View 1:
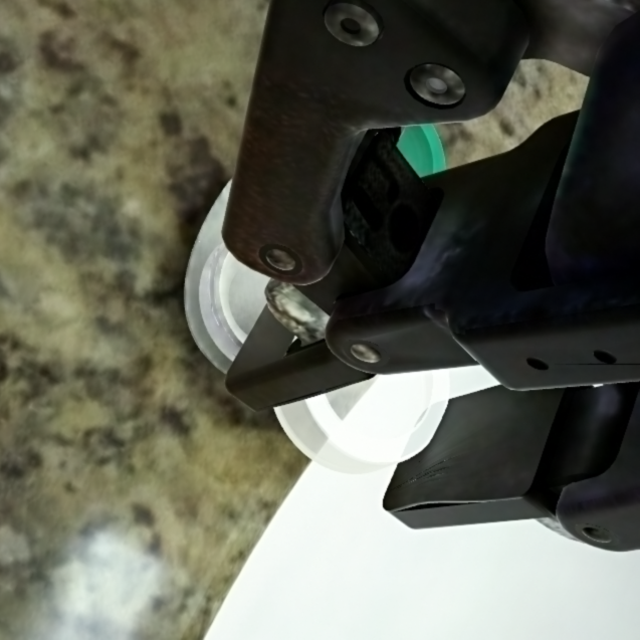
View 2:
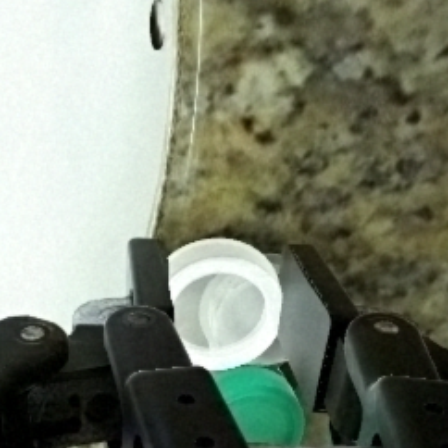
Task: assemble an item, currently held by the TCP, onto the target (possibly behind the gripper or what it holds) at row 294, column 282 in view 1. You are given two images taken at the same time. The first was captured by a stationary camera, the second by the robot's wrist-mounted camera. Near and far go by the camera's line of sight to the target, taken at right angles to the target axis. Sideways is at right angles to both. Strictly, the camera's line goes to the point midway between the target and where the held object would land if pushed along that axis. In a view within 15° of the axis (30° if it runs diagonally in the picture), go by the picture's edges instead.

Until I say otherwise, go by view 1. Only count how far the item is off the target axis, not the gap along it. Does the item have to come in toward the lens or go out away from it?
in
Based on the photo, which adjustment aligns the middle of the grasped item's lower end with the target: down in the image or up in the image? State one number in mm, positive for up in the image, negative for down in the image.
+18.0
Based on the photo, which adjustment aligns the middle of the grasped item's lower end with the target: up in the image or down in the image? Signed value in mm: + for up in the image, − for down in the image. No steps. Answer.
+18.0
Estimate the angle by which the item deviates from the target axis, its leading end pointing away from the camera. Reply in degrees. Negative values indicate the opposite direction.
-1
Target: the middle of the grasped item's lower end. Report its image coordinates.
[347, 381]
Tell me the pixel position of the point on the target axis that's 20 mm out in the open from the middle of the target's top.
[343, 268]
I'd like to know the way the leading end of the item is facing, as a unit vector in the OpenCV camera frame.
[-0.40, 0.20, 0.90]
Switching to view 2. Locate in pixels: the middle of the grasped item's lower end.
[212, 298]
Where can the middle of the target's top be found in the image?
[264, 321]
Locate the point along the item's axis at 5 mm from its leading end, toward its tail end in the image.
[216, 308]
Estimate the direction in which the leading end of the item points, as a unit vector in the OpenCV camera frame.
[0.02, -0.43, 0.90]
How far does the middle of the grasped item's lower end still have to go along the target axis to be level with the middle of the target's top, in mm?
7.5 mm
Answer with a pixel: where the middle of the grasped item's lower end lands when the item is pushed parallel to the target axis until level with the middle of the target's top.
[208, 285]
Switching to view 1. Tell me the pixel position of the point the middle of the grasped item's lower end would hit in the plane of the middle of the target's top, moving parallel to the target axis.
[324, 387]
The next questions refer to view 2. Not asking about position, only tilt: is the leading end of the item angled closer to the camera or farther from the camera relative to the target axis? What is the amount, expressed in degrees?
Closer, 1 deg
